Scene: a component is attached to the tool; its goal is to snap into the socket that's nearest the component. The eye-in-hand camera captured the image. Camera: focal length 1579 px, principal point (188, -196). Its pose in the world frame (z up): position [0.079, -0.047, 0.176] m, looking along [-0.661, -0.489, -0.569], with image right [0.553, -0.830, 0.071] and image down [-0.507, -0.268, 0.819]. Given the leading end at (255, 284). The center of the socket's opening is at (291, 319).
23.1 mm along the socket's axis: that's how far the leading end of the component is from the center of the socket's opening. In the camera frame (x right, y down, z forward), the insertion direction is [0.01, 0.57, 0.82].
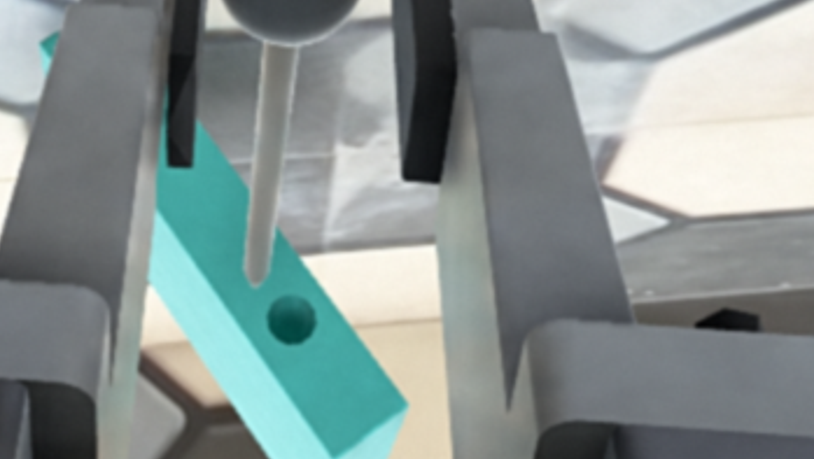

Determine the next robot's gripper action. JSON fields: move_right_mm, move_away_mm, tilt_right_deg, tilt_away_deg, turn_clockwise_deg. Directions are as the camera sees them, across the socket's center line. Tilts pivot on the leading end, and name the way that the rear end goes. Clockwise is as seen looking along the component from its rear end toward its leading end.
{"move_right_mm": 7.1, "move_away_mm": 2.0, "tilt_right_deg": -1, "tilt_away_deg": 0, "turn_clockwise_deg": 0}
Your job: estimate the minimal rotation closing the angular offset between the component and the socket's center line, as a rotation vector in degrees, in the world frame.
[0, 0, 1]
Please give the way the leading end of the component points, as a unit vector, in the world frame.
[-0.83, -0.55, 0.00]
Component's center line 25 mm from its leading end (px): (260, 233)
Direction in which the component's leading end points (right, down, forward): [0.00, 0.57, 0.82]
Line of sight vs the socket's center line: 17 degrees
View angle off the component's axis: 18 degrees
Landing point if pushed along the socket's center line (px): (251, 324)
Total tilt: 1 degree
